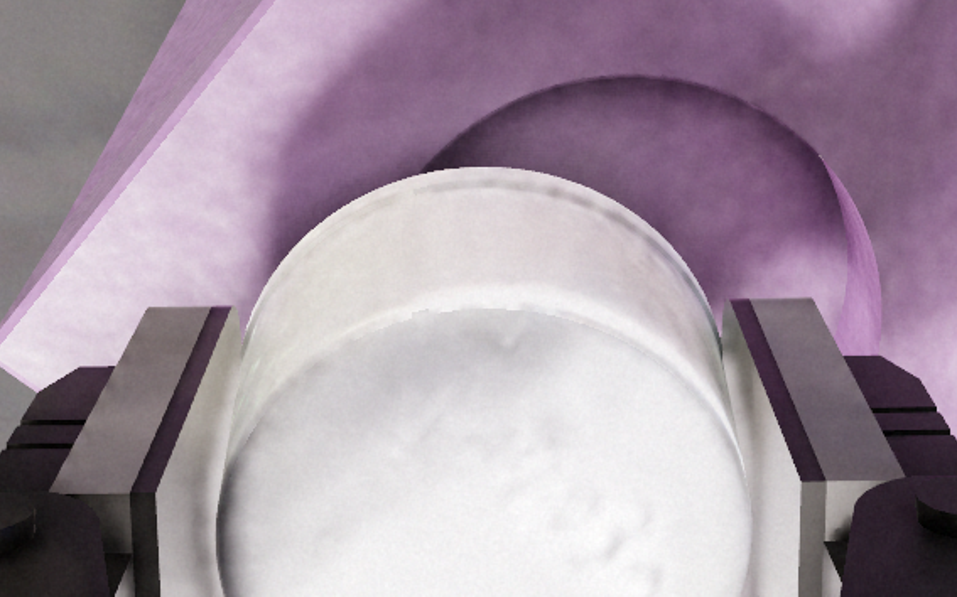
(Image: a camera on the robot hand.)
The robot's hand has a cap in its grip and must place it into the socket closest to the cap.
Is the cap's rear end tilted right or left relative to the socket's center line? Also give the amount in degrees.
Left, 1°

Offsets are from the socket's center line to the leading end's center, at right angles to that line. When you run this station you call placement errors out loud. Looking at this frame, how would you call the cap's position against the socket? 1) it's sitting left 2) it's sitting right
1

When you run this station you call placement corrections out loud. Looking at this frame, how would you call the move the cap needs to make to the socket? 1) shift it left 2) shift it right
2

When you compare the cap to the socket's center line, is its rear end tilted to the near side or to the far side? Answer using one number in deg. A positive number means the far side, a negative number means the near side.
5

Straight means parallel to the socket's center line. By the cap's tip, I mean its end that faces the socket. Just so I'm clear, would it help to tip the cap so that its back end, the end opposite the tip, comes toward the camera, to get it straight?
Yes

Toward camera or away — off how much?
1.1 mm away from the camera.

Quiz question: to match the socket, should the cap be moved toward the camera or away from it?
Toward it
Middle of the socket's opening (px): (622, 329)
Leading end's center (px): (481, 392)
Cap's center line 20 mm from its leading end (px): (485, 524)
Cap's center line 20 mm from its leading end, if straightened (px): (488, 499)
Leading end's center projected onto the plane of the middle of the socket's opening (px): (480, 364)
